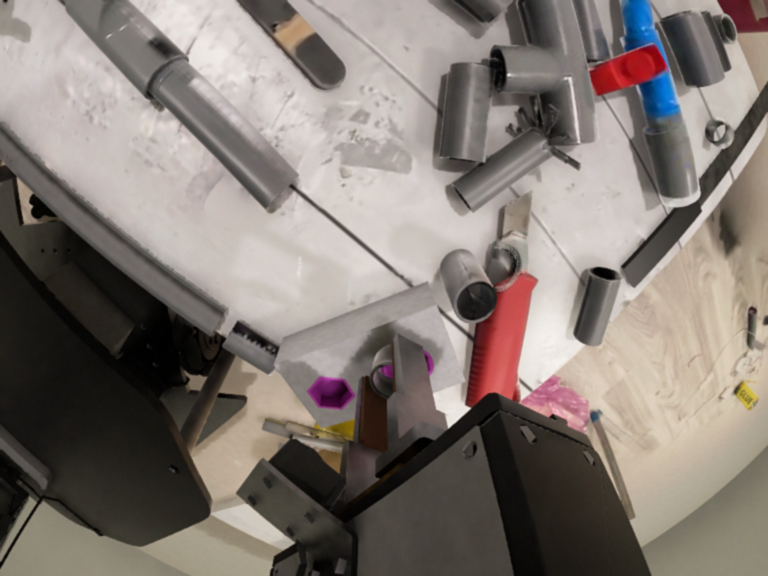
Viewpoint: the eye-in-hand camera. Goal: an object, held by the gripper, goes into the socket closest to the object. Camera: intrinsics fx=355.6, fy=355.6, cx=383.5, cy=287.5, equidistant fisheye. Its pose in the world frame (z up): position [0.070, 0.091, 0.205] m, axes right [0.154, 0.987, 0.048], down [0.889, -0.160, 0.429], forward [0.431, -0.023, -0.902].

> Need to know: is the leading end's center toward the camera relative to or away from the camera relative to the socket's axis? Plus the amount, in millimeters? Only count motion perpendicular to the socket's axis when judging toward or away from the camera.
toward, 16.5 mm

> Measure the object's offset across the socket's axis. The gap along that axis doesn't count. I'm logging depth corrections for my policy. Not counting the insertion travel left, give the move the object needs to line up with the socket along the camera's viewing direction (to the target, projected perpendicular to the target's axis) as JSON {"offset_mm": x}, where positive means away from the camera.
{"offset_mm": 16.5}

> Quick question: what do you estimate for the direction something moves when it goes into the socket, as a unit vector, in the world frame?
[0.00, 0.00, -1.00]

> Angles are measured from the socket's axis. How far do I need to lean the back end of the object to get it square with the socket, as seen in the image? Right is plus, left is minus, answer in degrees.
11.6°

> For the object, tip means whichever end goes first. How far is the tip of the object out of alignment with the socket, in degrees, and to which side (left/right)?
11.6 degrees, right

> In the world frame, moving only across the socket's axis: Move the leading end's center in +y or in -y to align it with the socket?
+y

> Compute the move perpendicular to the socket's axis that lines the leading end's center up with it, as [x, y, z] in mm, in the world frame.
[16.5, 5.4, 0.0]

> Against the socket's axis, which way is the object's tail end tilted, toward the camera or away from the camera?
toward

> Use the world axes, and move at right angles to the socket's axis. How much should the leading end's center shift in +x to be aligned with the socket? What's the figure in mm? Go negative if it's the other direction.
16.5

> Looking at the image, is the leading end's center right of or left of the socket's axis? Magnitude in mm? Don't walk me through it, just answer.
left, 5.5 mm

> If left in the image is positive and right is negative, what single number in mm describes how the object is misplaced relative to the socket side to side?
+5.5 mm

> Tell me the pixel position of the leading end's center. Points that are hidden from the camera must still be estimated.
(396, 363)

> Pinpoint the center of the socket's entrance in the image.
(407, 368)

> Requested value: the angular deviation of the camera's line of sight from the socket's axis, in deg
38.9°

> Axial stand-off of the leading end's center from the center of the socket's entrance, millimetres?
14.6 mm

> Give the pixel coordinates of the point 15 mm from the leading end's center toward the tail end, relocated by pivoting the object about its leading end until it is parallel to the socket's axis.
(399, 380)

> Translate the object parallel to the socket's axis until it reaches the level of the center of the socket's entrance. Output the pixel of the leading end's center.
(394, 348)

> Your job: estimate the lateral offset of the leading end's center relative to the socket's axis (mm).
17.4 mm
